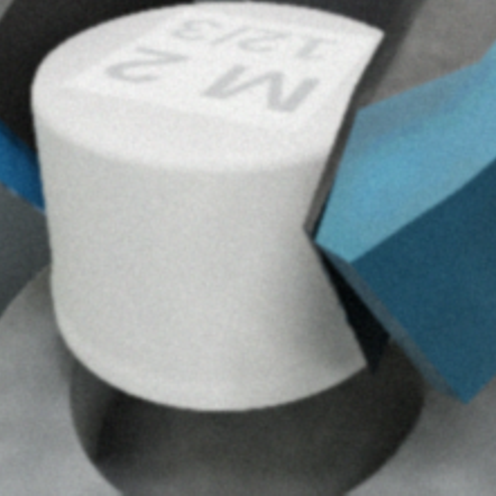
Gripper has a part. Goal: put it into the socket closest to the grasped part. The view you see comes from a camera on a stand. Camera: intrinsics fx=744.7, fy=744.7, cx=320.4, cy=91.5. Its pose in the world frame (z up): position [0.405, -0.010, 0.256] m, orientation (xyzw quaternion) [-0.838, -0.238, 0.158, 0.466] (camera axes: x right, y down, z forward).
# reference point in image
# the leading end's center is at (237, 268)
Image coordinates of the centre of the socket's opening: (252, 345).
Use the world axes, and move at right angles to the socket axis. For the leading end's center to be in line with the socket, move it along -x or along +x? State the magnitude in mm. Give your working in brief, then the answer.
Move right ≈ 0.6 mm, along [0.72, 0.69, 0.00]
Move farther from the camera ≈ -3.1 mm, along [-0.69, 0.72, 0.00]
x: 0.6 × 0.72 + -3.1 × -0.69 = 2.6 mm
Answer: +x, 2.6 mm
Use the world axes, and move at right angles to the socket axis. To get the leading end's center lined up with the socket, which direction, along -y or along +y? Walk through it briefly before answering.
Move right ≈ 0.6 mm, along [0.72, 0.69, 0.00]
Move farther from the camera ≈ -3.1 mm, along [-0.69, 0.72, 0.00]
y: 0.6 × 0.69 + -3.1 × 0.72 = -1.8 mm
Answer: -y
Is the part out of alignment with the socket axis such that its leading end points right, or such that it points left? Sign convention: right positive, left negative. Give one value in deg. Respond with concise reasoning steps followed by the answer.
Leading end at (237, 268)
20 mm back along its center line: (233, 120)
If it were straight, that would be at (218, 129)
The difference has a component of 17.0 px right
At about 9.47 px/mm, that's 17.0 / 9.47 = 1.8 mm
Its back end leans asin(1.8 / 20) = 5° that way, so its leading end points left
Answer: -5
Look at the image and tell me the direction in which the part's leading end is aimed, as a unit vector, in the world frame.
[-0.01, -0.12, -0.99]
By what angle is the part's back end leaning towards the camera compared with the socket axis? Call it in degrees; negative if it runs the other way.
-5
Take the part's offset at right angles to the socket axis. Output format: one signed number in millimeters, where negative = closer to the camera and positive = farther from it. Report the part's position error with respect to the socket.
3.1
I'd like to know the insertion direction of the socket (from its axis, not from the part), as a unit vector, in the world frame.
[0.00, 0.00, -1.00]
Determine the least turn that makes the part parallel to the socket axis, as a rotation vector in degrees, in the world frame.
[7, -1, 0]
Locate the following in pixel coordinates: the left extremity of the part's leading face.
(55, 285)
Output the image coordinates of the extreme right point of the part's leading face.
(404, 252)
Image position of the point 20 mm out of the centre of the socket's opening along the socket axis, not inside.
(235, 221)
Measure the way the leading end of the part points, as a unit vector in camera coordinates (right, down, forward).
[-0.03, 0.90, 0.43]
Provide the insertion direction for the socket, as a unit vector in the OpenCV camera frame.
[0.04, 0.86, 0.52]
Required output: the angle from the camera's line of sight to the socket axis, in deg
41°
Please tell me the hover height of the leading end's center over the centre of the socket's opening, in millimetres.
10.1 mm
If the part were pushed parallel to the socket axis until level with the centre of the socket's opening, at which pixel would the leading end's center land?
(245, 327)
